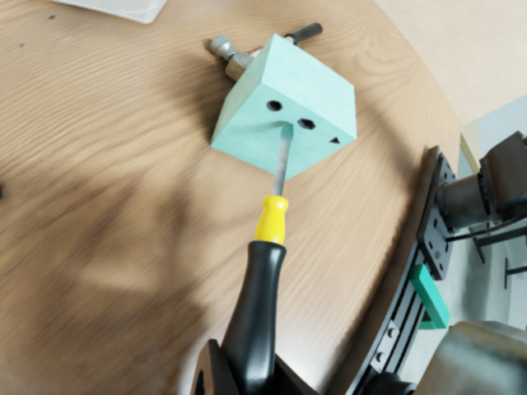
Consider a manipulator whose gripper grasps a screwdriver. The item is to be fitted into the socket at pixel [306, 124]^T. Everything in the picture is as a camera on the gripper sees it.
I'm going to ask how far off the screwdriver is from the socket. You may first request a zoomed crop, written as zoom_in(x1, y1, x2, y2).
zoom_in(220, 90, 320, 190)
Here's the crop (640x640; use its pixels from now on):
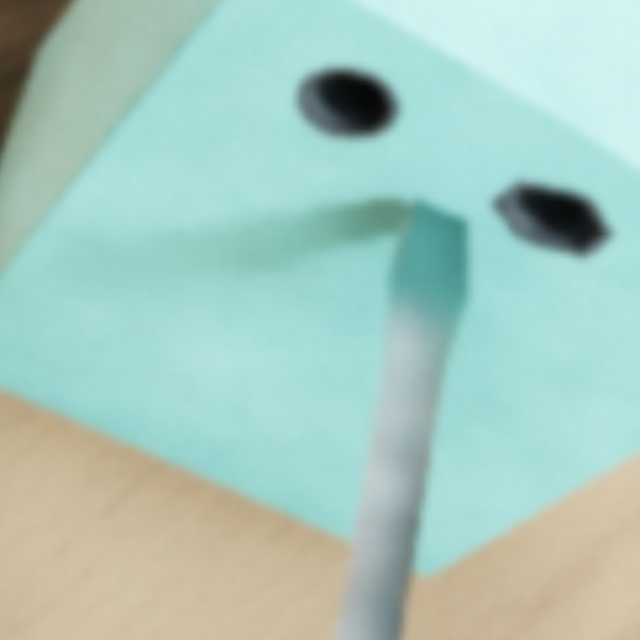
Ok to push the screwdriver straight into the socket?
Not yet. Tilt the screwdriver's tail end 4 degrees closer to the camera, pivoting on its leading end. Move the screwdriver 0.99 cm right. Then push it straight in.
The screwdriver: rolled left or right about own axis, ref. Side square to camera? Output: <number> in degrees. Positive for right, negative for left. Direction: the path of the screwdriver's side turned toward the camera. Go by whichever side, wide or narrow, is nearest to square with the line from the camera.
23
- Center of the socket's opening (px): (553, 219)
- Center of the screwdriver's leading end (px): (440, 212)
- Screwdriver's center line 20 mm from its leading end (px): (406, 405)
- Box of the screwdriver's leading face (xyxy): [409, 196, 470, 227]
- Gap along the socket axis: 0.12 cm
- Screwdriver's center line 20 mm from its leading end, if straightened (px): (413, 397)
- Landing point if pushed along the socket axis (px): (441, 202)
